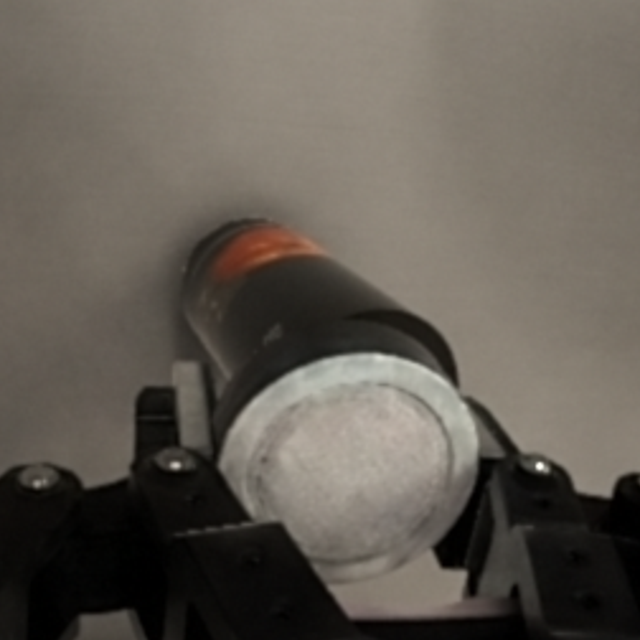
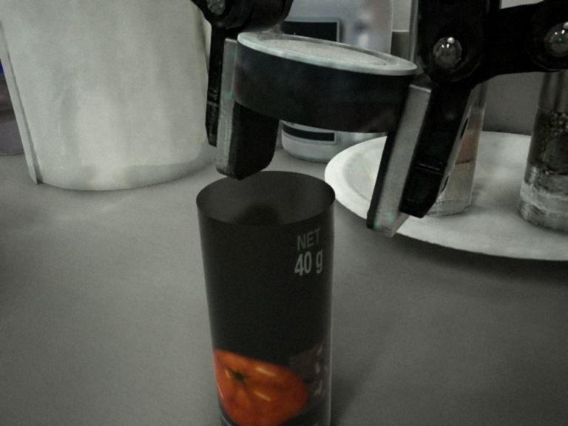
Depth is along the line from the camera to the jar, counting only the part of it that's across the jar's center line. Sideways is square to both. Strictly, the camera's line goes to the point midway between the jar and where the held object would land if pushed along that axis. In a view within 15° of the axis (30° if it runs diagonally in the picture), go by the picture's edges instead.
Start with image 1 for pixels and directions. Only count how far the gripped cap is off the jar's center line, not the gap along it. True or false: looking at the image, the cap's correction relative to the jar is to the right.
True
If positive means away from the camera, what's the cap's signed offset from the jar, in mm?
-19.9 mm
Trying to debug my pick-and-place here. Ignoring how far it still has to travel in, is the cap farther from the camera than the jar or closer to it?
Closer
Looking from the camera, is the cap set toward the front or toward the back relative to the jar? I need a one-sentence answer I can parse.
It is set toward the front.
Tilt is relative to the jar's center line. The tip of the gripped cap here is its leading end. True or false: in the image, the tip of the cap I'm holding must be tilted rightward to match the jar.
False
